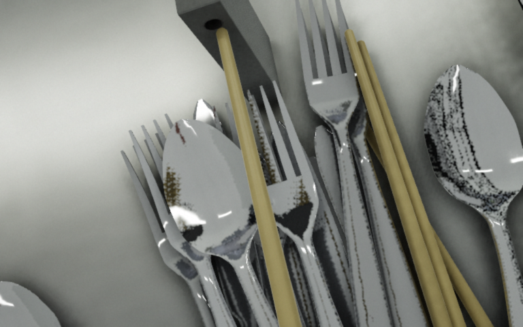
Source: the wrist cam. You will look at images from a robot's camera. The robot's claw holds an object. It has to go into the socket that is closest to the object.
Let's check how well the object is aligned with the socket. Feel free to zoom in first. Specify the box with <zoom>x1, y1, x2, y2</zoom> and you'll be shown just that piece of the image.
<zoom>160, 0, 260, 100</zoom>
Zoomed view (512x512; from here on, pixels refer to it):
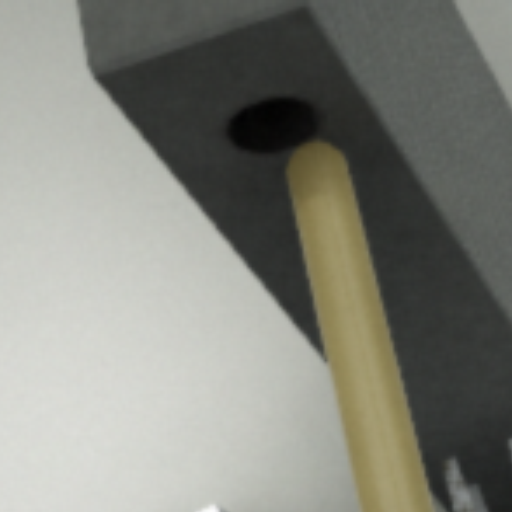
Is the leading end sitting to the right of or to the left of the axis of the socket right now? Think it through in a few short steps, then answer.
Leading end at [312, 152], socket at [273, 125]
Gap along the axis ≈ 1.5 mm
Pushed straight in, it lands at [308, 132]
Its miss has a component of 33.4 px right
Scale that way ≈ 15.2 px/mm
Offset = 33.4 / 15.2 = 2.2 mm
Answer: right
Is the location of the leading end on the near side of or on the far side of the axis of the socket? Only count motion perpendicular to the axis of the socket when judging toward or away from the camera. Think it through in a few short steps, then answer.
Leading end at [312, 152], socket at [273, 125]
Gap along the axis ≈ 1.5 mm
Pushed straight in, it lands at [308, 132]
Its miss has a component of 13.1 px to the far side
Scale that way ≈ 8.32 px/mm
Offset = 13.1 / 8.32 = 1.6 mm
Answer: far side
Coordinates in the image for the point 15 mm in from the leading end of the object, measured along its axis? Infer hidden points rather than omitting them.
[358, 348]
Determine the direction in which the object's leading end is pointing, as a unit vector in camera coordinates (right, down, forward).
[-0.22, -0.92, 0.33]
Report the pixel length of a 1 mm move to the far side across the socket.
8.4
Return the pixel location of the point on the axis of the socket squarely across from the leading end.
[277, 146]
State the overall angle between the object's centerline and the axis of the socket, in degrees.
3°
